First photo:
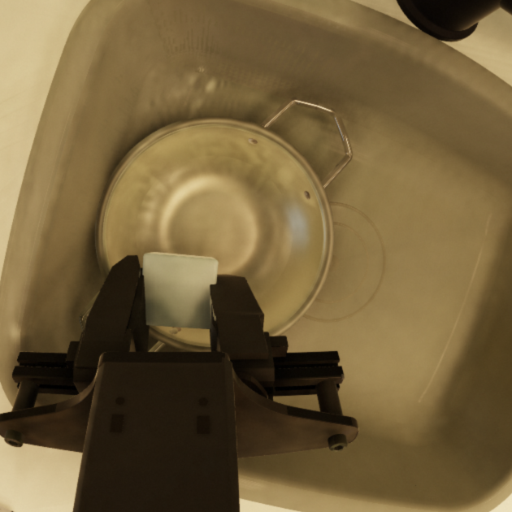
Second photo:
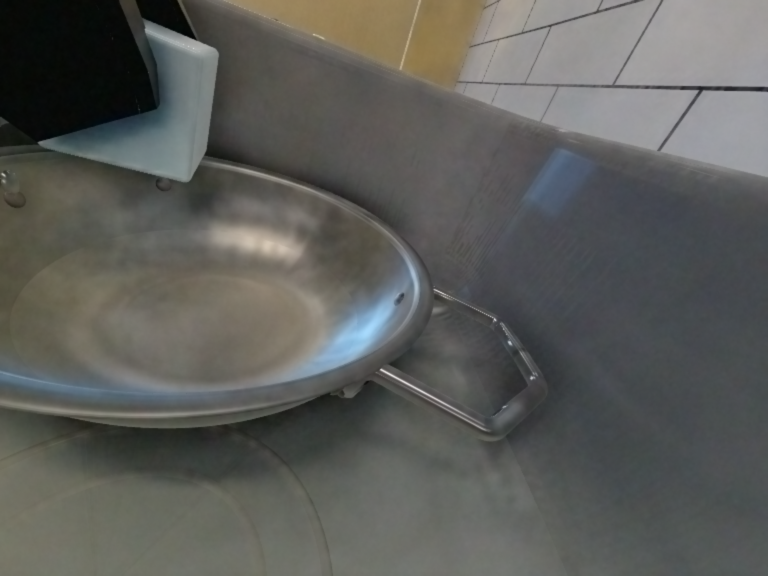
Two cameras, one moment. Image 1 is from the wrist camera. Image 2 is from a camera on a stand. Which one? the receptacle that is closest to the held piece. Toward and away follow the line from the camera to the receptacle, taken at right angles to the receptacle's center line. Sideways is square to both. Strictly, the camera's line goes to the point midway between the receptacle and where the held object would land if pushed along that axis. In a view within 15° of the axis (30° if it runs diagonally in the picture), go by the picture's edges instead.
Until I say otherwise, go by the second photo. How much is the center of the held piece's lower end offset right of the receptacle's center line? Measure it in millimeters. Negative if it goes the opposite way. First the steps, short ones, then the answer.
Leading end at [137, 151], receptacle at [227, 222]
Gap along the axis ≈ 8.1 mm
Pushed straight in, it lands at [140, 187]
Its miss has a component of 87.5 px left
Scale that way ≈ 5.24 px/mm
Offset = 87.5 / 5.24 = 16.7 mm
So: -16.7
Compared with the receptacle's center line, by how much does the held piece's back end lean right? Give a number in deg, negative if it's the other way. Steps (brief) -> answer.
Leading end at [137, 151]
10 mm back along its center line: [137, 101]
If it were straight, that would be at [134, 99]
The difference has a component of 4.0 px right
At about 6.44 px/mm, that's 4.0 / 6.44 = 0.6 mm
Its back end leans asin(0.6 / 10) = 3° that way, so its leading end points left
So: 3
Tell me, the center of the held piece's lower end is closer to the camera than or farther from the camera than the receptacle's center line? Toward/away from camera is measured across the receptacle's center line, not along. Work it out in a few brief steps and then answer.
Leading end at [137, 151], receptacle at [227, 222]
Gap along the axis ≈ 8.1 mm
Pushed straight in, it lands at [140, 187]
Its miss has a component of 25.4 px farther from the camera
Scale that way ≈ 1.78 px/mm
Offset = 25.4 / 1.78 = 14.3 mm
So: farther
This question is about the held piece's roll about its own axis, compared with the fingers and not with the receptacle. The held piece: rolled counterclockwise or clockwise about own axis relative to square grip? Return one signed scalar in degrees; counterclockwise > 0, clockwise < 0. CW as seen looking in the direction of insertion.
-5
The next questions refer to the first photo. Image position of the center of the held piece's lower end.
[181, 284]
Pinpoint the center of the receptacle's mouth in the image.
[214, 237]
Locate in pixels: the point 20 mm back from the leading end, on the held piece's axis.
[178, 290]
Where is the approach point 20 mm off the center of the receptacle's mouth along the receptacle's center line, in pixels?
[215, 240]
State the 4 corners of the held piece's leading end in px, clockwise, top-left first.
[151, 251], [214, 256], [210, 316], [148, 311]
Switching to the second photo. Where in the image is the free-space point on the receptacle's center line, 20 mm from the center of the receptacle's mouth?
[233, 128]
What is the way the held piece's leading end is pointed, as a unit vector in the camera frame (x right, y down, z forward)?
[-0.37, 0.80, 0.47]
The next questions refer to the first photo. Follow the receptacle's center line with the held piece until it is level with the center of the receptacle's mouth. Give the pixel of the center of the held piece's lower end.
[182, 280]
